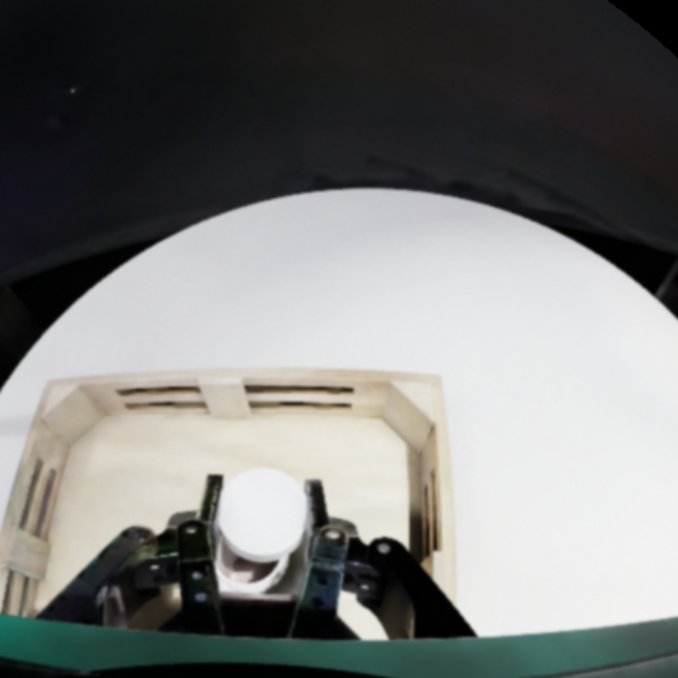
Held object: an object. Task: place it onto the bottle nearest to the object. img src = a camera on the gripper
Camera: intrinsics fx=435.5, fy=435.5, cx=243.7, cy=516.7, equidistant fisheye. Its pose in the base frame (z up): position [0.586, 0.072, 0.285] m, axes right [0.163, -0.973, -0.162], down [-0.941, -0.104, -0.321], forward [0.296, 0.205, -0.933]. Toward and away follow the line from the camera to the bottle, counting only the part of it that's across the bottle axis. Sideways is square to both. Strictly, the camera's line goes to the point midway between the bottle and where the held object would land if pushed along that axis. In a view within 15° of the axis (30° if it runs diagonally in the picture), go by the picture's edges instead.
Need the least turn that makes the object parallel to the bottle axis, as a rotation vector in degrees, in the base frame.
[-8, -1, 0]
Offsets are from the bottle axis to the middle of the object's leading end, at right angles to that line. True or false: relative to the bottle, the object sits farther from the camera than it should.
True
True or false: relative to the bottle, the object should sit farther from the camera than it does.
False
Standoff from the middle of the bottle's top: 5.2 mm
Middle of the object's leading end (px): (262, 518)
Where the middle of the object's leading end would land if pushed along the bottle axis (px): (264, 521)
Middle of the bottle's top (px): (246, 549)
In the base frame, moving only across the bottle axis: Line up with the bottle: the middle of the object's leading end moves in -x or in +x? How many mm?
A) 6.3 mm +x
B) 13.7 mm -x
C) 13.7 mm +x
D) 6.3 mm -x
B
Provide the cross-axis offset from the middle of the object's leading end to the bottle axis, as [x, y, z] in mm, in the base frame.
[-13.7, 5.9, 0.0]
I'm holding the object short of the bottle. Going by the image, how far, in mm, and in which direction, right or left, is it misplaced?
12.6 mm, right
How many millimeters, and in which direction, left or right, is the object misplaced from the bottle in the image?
12.6 mm, right
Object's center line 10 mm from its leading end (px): (263, 510)
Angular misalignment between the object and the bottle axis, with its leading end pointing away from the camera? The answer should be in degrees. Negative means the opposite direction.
3
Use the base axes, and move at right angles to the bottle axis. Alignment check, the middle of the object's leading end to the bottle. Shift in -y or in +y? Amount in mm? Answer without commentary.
+y, 5.9 mm
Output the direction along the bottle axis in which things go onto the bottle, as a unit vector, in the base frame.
[0.00, 0.00, -1.00]
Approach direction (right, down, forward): [0.16, 0.32, 0.93]
